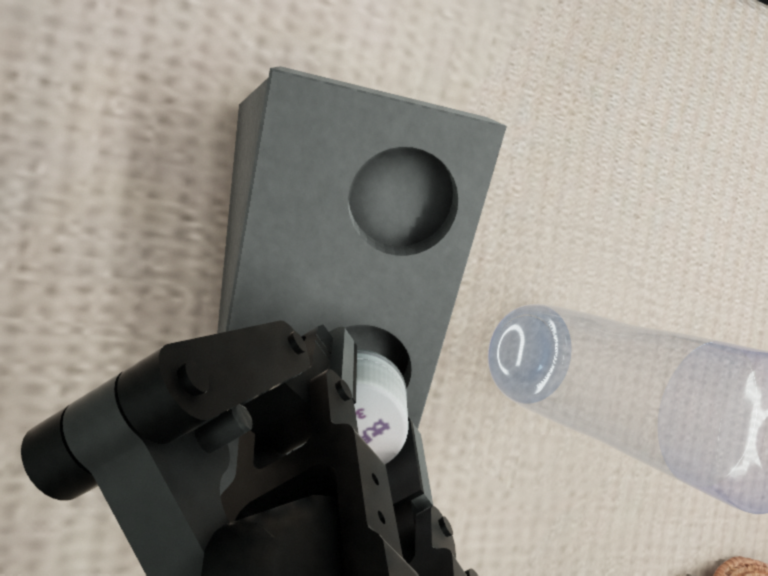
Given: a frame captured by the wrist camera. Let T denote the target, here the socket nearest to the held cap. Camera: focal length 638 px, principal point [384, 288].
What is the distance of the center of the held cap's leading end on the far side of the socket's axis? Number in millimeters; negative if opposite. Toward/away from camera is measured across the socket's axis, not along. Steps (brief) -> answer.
Leading end at [355, 394], socket at [361, 371]
Gap along the axis ≈ 21.7 mm
Pushed straight in, it lands at [355, 362]
Its miss has a component of 8.9 px to the near side
Scale that way ≈ 2.63 px/mm
Offset = 8.9 / 2.63 = 3.4 mm
So: -3.4
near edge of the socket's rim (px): [359, 324]
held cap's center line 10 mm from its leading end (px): [355, 411]
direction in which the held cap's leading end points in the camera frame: [-0.04, -0.35, 0.94]
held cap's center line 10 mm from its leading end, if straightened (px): [356, 411]
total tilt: 1°
